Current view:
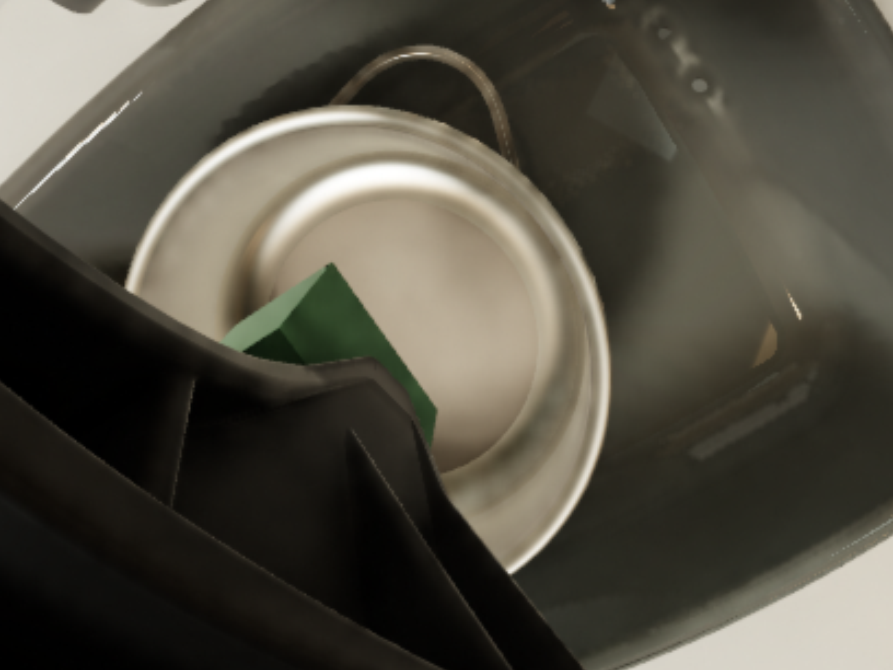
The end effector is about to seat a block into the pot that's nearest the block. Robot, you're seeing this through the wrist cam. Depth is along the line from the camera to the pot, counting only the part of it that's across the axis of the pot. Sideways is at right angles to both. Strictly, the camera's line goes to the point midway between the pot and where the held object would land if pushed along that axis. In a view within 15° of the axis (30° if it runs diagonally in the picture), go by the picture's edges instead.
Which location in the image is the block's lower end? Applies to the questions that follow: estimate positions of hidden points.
(335, 367)
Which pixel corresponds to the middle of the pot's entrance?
(334, 378)
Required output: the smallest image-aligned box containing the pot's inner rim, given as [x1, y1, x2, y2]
[127, 119, 599, 605]
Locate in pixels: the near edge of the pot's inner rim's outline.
(564, 246)
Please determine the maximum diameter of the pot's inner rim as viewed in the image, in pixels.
497 px
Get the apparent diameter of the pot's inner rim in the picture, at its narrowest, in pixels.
461 px
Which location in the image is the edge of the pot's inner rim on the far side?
(158, 473)
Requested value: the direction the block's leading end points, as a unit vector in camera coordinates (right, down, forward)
[0.17, -0.29, 0.94]
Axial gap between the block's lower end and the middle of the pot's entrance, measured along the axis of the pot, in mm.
9.0 mm
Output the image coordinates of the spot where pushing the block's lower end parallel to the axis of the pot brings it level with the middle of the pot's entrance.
(350, 360)
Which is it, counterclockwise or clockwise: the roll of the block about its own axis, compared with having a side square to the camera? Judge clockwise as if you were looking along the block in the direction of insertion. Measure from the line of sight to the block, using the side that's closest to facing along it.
clockwise
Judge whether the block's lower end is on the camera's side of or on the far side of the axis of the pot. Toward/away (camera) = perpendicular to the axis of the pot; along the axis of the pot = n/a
camera's side
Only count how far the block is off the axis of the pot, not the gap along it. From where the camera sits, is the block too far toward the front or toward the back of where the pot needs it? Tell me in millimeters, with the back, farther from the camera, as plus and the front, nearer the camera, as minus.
-5.4 mm
